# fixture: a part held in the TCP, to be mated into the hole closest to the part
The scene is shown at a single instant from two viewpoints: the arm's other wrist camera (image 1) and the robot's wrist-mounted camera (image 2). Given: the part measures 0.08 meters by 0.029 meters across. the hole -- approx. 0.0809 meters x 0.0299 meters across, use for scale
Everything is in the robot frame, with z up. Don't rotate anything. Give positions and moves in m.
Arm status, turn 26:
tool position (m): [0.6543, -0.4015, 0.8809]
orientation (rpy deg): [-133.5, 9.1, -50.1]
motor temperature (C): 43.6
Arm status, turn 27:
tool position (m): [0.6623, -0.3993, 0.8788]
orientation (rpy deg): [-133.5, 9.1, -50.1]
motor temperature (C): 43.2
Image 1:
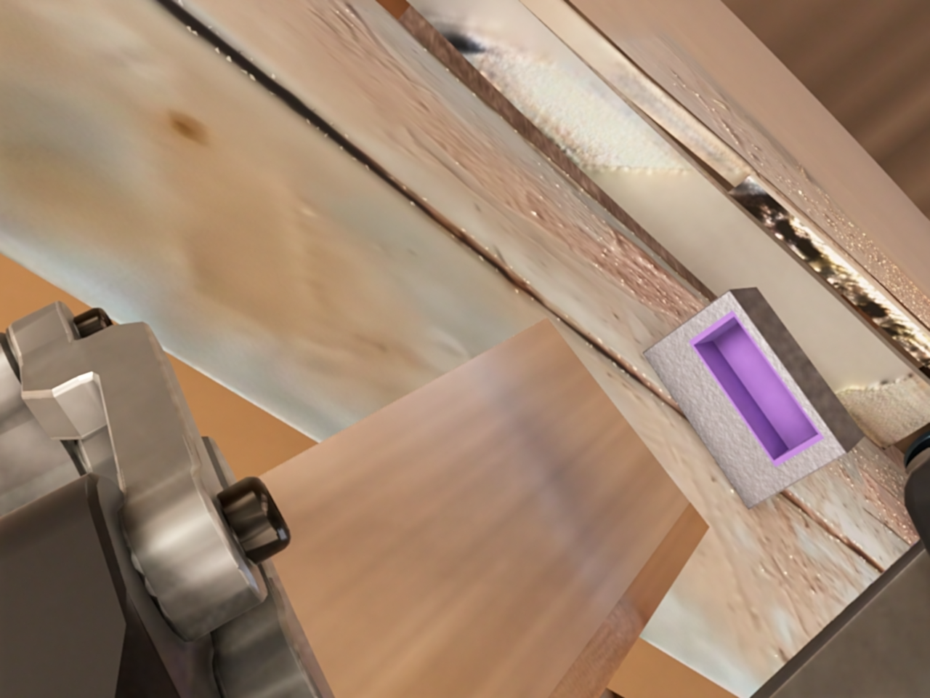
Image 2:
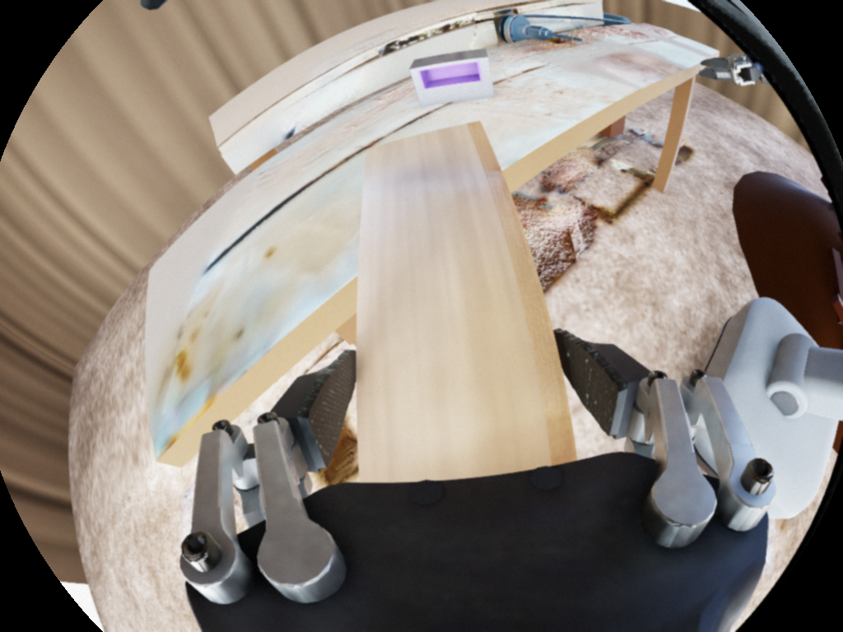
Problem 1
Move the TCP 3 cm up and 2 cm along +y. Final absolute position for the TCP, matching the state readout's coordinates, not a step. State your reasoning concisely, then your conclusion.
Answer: Now at [0.6623, -0.3993, 0.8788]
Move by [0.0000, 0.0200, 0.0300]
x: 0.6623 + 0.0000 = 0.6623
y: -0.3993 + 0.0200 = -0.3793
z: 0.8788 + 0.0300 = 0.9088
Answer: [0.6623, -0.3793, 0.9088]
